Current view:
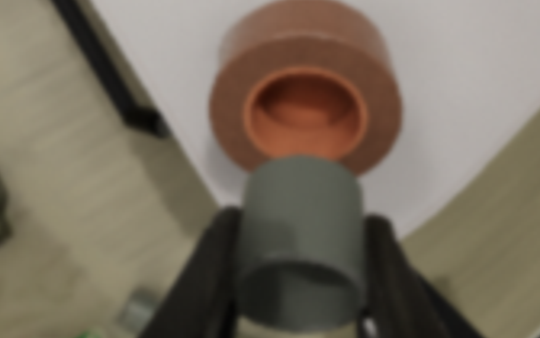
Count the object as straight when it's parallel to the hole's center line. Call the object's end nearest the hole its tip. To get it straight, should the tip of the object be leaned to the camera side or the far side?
Lean it 4.8° to the far side.
